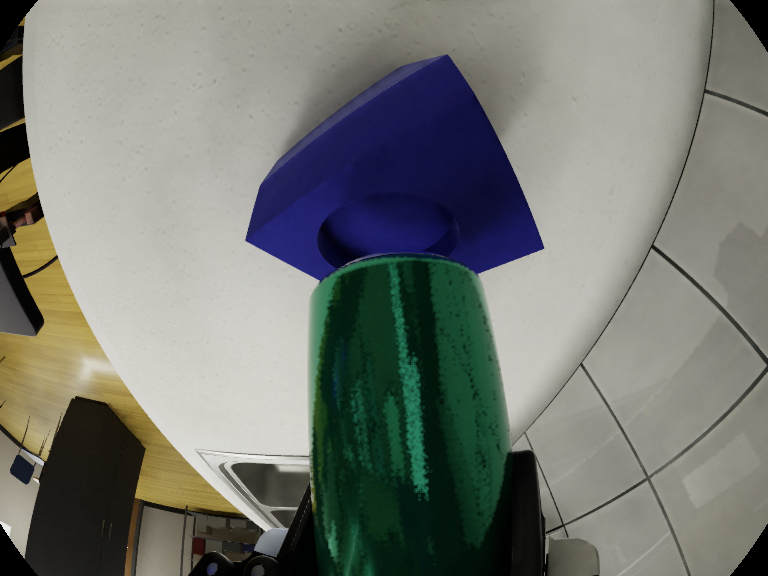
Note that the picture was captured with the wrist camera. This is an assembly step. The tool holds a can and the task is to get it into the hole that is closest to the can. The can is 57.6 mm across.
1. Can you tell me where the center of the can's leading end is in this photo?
[395, 287]

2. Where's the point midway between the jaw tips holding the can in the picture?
[425, 466]

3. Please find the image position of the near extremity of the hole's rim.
[384, 192]

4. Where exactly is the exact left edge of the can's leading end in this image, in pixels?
[325, 293]

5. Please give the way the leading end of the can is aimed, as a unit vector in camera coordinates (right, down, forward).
[-0.07, -0.89, 0.45]

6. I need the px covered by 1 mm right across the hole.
2.4

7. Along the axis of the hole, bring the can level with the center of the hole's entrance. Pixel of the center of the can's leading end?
[390, 227]

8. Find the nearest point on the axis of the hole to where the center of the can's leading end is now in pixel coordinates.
[393, 301]

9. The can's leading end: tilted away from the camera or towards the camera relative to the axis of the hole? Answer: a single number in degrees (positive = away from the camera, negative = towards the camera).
-2

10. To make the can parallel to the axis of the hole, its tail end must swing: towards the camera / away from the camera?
towards

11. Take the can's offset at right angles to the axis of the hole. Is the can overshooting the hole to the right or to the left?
right

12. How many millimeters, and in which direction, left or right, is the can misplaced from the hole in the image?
1 mm, right

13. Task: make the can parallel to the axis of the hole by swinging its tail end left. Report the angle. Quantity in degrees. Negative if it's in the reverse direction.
1

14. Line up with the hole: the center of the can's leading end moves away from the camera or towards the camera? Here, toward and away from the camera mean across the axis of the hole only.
away

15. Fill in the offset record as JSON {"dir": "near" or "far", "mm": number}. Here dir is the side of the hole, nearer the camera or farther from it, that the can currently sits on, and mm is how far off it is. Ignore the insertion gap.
{"dir": "near", "mm": 11}

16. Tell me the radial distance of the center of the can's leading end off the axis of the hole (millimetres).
11 mm
